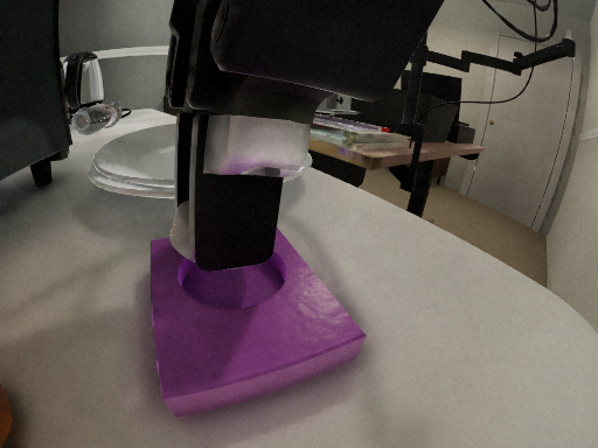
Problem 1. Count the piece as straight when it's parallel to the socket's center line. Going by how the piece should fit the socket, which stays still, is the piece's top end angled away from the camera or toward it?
The top end is angled 5 degrees away from the camera.
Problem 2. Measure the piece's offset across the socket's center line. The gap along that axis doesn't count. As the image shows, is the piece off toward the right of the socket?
No
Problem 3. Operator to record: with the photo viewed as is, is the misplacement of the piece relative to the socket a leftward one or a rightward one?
Leftward
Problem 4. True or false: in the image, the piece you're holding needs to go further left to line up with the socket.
False
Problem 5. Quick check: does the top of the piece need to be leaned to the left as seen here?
Yes.
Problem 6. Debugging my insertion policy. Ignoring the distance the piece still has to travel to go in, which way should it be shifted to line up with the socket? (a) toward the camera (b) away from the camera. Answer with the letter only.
a
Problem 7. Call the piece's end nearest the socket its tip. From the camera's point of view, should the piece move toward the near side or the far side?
Toward the near side.
